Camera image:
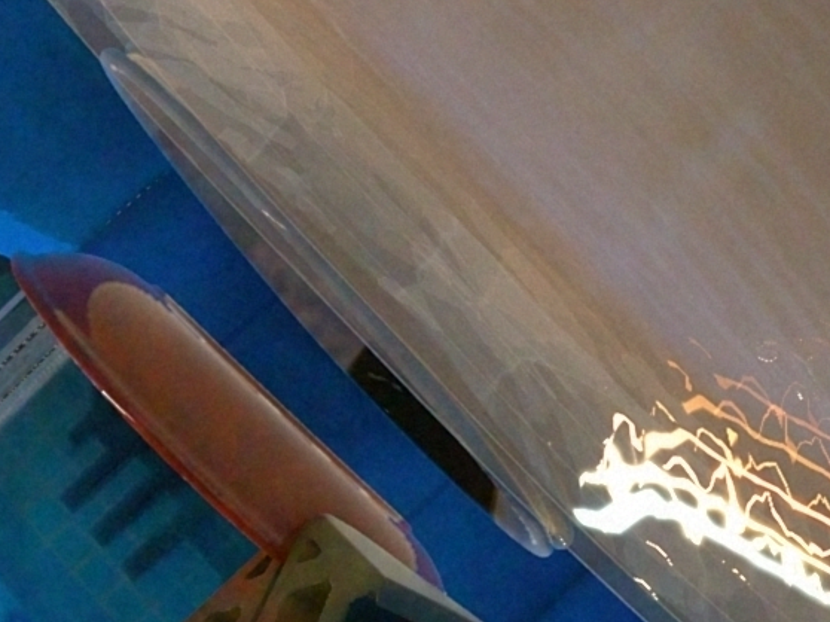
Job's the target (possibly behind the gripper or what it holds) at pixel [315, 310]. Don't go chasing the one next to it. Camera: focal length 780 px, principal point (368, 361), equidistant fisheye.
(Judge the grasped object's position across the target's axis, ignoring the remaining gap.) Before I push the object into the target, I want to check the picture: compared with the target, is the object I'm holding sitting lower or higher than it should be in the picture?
lower
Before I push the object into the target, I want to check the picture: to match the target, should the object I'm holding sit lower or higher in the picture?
higher
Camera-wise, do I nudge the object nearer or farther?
nearer
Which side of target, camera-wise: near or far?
Far.
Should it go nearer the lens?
Yes
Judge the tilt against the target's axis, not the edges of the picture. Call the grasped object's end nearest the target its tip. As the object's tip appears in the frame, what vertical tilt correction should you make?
Tip tilted down
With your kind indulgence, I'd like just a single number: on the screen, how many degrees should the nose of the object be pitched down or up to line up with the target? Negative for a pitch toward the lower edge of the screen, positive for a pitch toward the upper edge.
-4°
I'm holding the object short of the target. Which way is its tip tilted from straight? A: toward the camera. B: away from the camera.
B
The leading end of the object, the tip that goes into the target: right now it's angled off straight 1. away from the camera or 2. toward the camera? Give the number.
1
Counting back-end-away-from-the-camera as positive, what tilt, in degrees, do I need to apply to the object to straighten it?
3 degrees
